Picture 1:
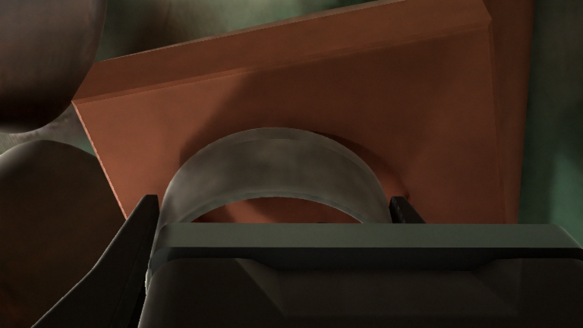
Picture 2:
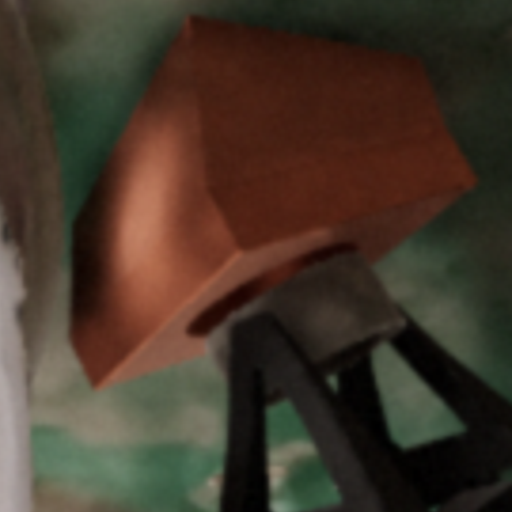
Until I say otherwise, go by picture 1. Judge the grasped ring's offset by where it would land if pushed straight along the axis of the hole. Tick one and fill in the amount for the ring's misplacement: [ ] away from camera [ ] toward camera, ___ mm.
Toward camera, 6.1 mm
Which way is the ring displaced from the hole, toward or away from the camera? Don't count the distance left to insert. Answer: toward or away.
toward
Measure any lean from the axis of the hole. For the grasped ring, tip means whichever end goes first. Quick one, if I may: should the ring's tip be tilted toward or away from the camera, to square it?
Toward
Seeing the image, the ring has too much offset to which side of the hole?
The left
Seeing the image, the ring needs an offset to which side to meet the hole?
The right
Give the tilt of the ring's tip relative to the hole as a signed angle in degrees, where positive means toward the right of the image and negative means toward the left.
-3°
